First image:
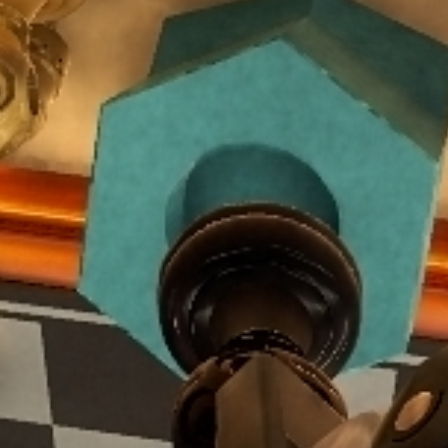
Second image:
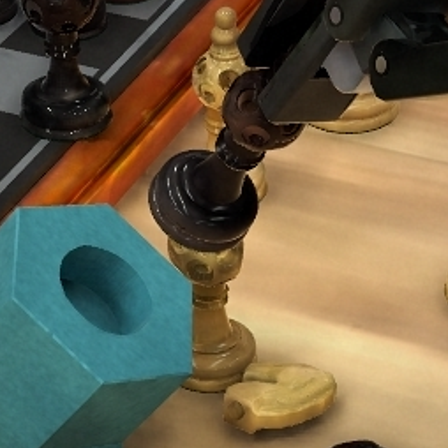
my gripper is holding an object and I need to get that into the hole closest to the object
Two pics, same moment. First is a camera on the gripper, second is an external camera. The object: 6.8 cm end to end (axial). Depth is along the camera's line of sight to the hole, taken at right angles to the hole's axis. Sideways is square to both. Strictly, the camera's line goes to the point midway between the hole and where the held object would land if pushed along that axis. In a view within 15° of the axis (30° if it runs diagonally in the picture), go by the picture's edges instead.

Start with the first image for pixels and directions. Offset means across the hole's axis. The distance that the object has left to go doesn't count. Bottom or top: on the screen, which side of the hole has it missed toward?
top
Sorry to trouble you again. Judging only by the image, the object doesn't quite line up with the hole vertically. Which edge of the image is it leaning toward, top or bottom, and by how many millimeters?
Top, 2 mm
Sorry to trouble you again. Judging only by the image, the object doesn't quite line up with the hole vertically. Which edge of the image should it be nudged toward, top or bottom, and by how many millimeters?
Bottom, 2 mm
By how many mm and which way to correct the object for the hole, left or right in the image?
9 mm left
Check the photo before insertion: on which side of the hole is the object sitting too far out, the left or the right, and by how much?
The right, 9 mm
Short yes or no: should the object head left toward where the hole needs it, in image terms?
Yes
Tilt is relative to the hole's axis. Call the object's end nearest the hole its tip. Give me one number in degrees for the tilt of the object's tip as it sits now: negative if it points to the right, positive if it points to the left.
+9°
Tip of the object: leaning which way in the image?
Left
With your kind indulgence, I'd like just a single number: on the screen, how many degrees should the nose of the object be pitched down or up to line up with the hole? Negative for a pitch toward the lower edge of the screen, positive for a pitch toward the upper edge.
-8°
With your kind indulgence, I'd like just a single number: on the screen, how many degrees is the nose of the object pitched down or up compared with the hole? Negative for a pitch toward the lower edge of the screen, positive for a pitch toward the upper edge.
+8°
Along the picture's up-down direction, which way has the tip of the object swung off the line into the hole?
Upward
